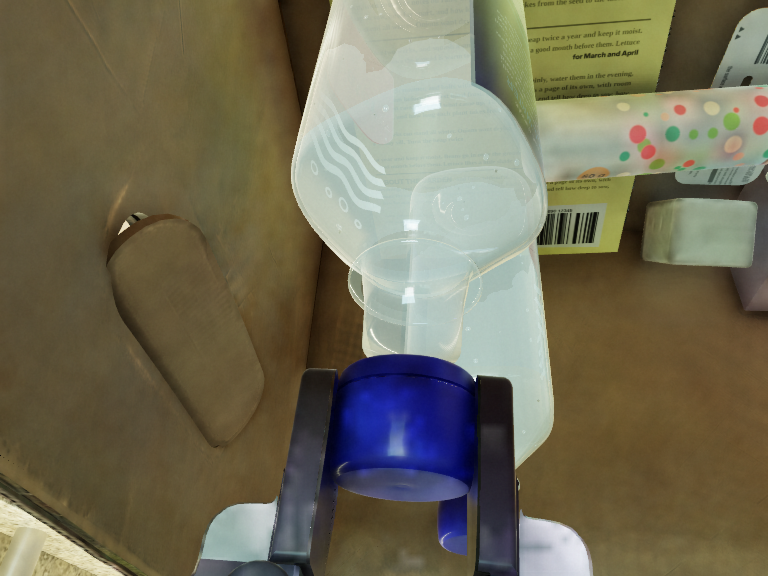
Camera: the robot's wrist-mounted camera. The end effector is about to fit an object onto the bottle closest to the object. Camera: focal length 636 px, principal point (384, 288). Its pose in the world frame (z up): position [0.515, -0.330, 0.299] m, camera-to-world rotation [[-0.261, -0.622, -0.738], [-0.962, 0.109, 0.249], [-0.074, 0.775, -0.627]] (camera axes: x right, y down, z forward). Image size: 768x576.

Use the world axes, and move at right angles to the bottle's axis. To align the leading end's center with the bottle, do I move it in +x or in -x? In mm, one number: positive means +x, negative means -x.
-5.8

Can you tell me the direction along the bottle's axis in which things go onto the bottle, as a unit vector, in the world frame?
[0.00, 0.00, -1.00]

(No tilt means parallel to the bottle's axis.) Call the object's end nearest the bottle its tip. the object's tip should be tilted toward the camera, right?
no

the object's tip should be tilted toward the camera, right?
no

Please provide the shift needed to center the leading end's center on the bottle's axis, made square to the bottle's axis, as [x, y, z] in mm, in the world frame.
[-5.8, 1.2, 0.0]

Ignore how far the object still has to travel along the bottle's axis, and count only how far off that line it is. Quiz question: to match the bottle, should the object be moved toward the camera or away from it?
Away from it

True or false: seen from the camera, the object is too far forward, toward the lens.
True

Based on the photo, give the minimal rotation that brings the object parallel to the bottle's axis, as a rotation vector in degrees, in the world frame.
[2, 8, 0]

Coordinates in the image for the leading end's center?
(407, 381)

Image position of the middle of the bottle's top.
(411, 349)

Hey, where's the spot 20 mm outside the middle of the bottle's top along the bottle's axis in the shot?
(406, 428)

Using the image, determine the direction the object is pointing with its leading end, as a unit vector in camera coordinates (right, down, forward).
[0.07, -0.86, 0.51]

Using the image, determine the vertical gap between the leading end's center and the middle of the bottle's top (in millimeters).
12.0

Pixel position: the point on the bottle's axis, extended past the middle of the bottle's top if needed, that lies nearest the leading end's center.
(408, 395)

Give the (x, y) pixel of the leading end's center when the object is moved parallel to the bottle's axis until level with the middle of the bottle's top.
(410, 334)
